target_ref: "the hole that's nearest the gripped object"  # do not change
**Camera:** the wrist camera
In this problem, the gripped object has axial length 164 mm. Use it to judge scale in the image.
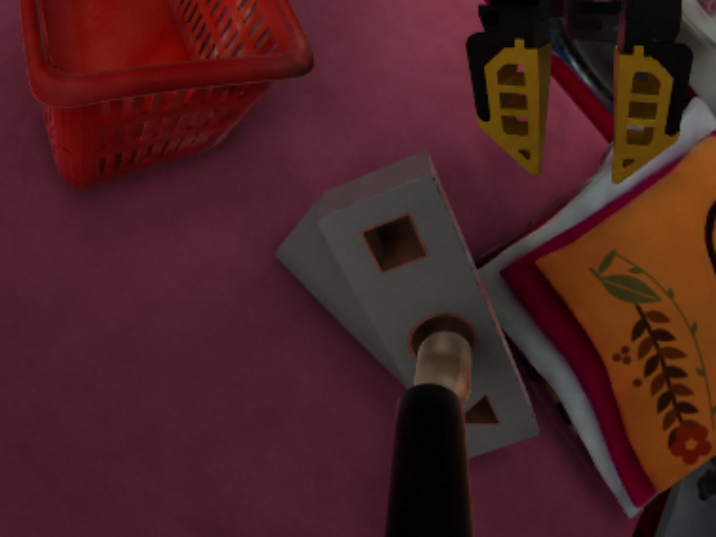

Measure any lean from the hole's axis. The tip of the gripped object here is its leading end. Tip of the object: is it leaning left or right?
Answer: Right.
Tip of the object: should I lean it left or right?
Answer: Left.
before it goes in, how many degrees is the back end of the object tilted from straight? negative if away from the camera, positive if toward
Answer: +12°
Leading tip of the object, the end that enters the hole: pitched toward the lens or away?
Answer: Away
